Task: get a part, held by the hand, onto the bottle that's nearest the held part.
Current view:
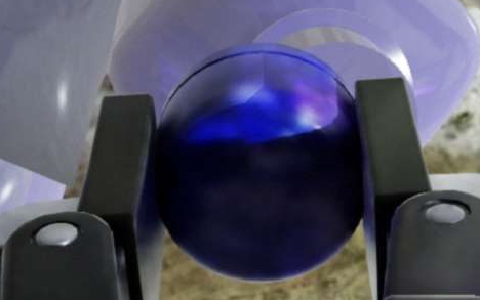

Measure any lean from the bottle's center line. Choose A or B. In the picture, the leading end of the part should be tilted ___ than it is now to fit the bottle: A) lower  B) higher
A

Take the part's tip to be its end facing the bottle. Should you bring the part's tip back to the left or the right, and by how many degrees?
The left, 4°

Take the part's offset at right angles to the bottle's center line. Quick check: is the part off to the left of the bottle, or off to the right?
It's off to the left.
